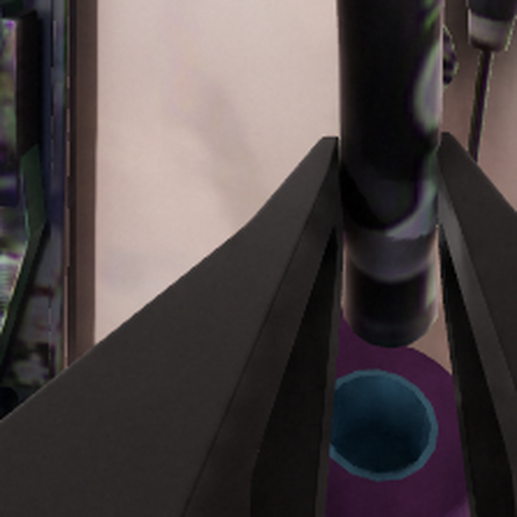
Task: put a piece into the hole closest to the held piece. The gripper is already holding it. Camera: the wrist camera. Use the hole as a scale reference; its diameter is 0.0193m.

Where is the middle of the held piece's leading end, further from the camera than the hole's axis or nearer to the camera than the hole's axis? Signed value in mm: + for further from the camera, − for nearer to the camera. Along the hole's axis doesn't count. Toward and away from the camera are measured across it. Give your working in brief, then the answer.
Leading end at (390, 304), hole at (377, 420)
Gap along the axis ≈ 16.9 mm
Pushed straight in, it lands at (380, 379)
Its miss has a component of 40.4 px further from the camera
Scale that way ≈ 4.56 px/mm
Offset = 40.4 / 4.56 = 8.9 mm
Answer: +8.9
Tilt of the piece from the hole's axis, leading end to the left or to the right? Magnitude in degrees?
right, 5°
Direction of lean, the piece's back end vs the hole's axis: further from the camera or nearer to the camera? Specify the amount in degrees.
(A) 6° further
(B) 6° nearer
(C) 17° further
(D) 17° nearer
D
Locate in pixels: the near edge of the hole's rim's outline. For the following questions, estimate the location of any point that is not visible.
(370, 472)
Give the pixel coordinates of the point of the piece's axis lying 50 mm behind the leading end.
(389, 97)
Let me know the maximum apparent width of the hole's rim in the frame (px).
109 px
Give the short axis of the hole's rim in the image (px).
95 px
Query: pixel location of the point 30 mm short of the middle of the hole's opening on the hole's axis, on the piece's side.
(397, 275)
